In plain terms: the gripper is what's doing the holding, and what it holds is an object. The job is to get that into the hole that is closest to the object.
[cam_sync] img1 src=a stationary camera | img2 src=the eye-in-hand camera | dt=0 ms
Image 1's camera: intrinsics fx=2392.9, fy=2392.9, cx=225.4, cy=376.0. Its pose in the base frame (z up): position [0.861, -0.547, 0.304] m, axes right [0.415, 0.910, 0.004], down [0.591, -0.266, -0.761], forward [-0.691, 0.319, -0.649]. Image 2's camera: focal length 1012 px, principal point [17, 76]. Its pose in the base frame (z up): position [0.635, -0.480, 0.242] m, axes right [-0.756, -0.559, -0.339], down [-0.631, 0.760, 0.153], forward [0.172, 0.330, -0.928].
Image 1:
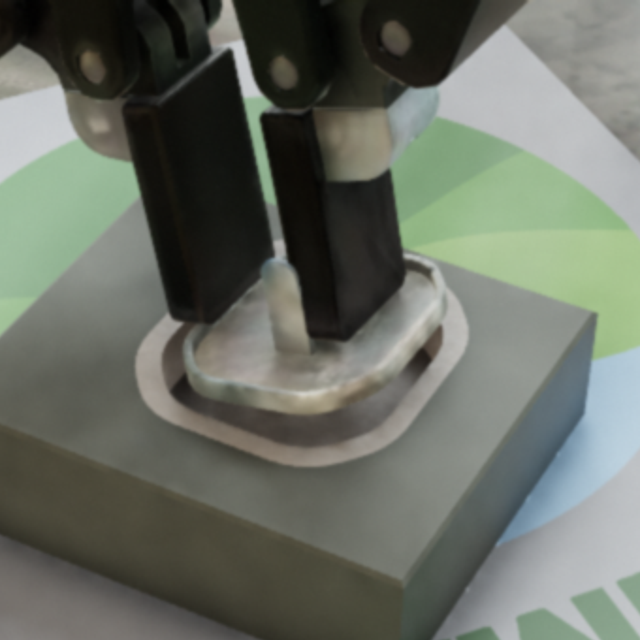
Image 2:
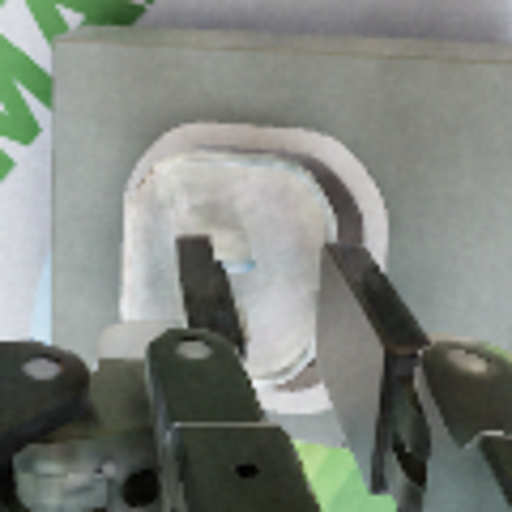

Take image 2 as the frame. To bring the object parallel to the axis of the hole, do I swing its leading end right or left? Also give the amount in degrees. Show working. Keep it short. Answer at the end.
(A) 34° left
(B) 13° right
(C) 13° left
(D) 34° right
Leading end at [225, 266]
10 mm back along its center line: [230, 289]
If it were straight, that would be at [215, 286]
The difference has a component of 14.4 px right
At about 6.58 px/mm, that's 14.4 / 6.58 = 2.2 mm
Its tail end leans asin(2.2 / 10) = 13° that way, so its leading end points left
=> B

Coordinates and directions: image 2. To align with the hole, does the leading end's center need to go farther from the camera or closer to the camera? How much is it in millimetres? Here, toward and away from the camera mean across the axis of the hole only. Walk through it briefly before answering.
Image 2: leading end at [225, 266], hole at [247, 269]
Image 1: leading end at [317, 336], hole at [303, 346]
Let g be the gap along the axis, d the offset away from image 2's camera, and s the offset to the right in image 2
s ≈ -3.6 mm
In image 2 it looks 0.9 mm out along the axis: 0.35 g + 0.94 d + 0.03 s = 0.9
In image 1 it looks 1.6 mm out along the axis: 0.77 g + 0.45 d + 0.45 s = 1.6
Solving: g = 4.5 mm, d = -0.6 mm
=> farther, 0.6 mm

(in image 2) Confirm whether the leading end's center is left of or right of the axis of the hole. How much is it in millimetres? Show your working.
Leading end at [225, 266], hole at [247, 269]
Gap along the axis ≈ 4.5 mm
Pushed straight in, it lands at [229, 257]
Its miss has a component of 21.7 px left
Scale that way ≈ 6.08 px/mm
Offset = 21.7 / 6.08 = 3.6 mm
=> left, 3.6 mm

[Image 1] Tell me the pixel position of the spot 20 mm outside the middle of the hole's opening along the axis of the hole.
[306, 240]

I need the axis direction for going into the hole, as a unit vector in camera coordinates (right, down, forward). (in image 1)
[0.00, 0.76, 0.65]

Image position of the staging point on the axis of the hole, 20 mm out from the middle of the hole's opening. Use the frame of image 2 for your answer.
[230, 312]

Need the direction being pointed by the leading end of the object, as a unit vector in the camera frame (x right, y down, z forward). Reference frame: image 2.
[0.12, -0.19, 0.98]

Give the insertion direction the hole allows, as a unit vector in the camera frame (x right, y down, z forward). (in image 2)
[0.34, -0.15, 0.93]

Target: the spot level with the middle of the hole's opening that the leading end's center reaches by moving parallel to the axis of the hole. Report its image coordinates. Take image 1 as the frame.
[316, 359]

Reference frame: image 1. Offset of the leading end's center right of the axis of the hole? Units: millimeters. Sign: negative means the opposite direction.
2.1
